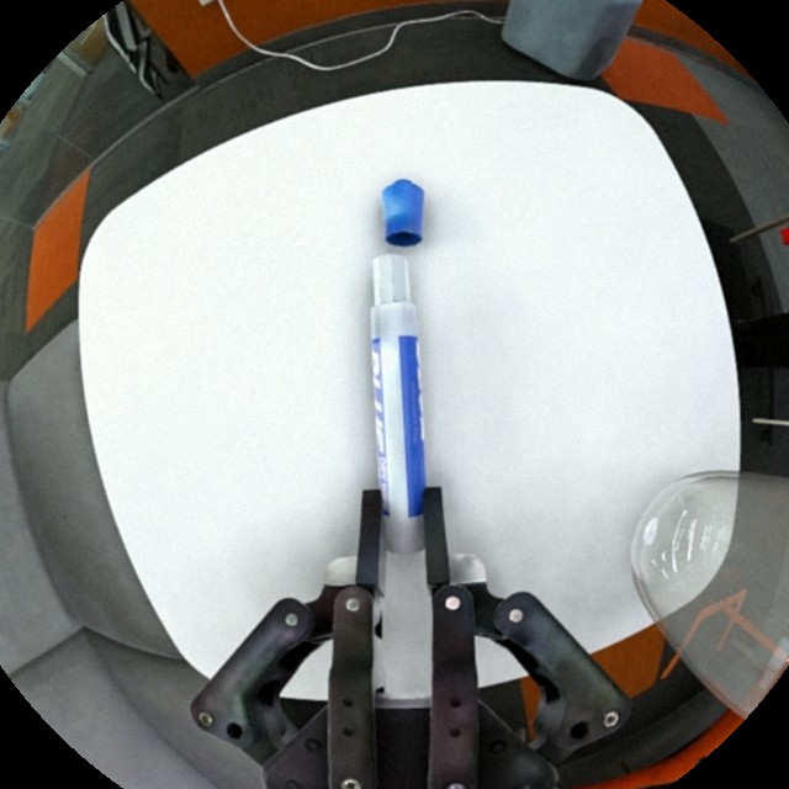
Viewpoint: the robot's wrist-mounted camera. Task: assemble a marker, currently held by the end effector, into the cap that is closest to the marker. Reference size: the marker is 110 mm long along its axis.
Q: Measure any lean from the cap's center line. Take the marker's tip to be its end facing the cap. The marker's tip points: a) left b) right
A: a

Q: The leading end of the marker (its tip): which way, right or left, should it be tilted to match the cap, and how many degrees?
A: Right, 3°

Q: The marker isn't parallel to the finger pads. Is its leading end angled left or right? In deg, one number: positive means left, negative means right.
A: -1

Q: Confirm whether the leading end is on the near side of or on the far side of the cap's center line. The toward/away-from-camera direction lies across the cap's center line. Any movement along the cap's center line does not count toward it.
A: Near side

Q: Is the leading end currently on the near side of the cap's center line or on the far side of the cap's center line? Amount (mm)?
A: 9 mm to the near side

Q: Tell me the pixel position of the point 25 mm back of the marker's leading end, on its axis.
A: (394, 323)

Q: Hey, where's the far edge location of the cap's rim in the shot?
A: (403, 246)

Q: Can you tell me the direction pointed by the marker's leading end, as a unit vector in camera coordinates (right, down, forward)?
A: [-0.05, -1.00, -0.03]

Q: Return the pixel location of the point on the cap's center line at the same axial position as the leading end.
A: (403, 268)

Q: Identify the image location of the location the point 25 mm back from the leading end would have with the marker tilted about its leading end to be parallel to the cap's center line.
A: (390, 323)

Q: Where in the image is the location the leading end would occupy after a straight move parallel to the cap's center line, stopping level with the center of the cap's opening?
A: (390, 229)
